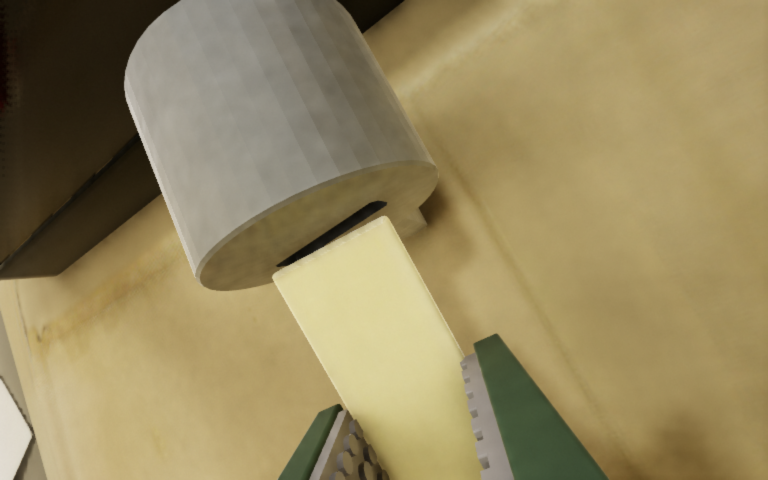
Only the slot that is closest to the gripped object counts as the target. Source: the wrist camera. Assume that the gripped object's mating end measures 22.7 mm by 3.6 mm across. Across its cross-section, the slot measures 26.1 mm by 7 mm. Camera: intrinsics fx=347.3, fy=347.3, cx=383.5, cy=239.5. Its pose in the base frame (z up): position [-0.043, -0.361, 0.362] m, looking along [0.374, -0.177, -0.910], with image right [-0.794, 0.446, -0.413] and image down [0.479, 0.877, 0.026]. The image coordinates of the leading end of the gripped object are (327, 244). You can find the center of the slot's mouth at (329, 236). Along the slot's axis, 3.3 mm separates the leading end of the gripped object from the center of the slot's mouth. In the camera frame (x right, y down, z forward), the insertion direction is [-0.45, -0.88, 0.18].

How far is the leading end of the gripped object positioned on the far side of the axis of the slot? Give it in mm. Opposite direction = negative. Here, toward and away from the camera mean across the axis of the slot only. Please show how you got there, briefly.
Leading end at (327, 244), slot at (329, 236)
Gap along the axis ≈ 3.3 mm
Pushed straight in, it lands at (319, 227)
Its miss has a component of 12.3 px to the near side
Scale that way ≈ 1.47 px/mm
Offset = 12.3 / 1.47 = 8.4 mm
Answer: -8.4

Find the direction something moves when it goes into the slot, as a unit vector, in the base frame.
[0.00, -1.00, 0.00]

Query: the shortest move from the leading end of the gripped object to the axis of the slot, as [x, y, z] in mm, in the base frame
[3.3, 0.0, -7.7]

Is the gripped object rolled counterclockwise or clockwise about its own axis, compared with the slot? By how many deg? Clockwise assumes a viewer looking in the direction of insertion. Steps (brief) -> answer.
Across its leading end, its midline runs from (272, 273) to (385, 213)
Matched to the slot, that would run from (280, 269) to (381, 215)
So it's rolled about 14° clockwise
Answer: 14° clockwise

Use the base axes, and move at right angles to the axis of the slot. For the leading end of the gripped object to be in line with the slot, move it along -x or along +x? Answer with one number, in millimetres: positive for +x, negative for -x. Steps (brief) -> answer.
Move right ≈ 1.1 mm, along [-0.86, 0.00, -0.51]
Move to the far side ≈ 8.3 mm, along [0.51, 0.00, -0.86]
x: 1.1 × -0.86 + 8.3 × 0.51 = 3.3 mm
Answer: +3.3

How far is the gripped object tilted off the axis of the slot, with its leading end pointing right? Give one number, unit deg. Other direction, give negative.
-4

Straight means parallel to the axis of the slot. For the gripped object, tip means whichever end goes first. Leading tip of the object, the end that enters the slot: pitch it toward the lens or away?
Away

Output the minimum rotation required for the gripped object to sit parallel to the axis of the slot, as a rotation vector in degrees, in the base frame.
[14, 0, 4]

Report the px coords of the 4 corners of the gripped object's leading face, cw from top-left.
(268, 276), (277, 271), (386, 212), (384, 213)

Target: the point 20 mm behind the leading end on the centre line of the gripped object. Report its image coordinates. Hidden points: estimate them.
(383, 344)

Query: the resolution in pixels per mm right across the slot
5.2

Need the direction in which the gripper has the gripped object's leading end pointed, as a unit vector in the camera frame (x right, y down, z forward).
[-0.48, -0.88, -0.08]

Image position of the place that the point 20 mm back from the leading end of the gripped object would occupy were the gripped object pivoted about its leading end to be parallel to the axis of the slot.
(379, 354)
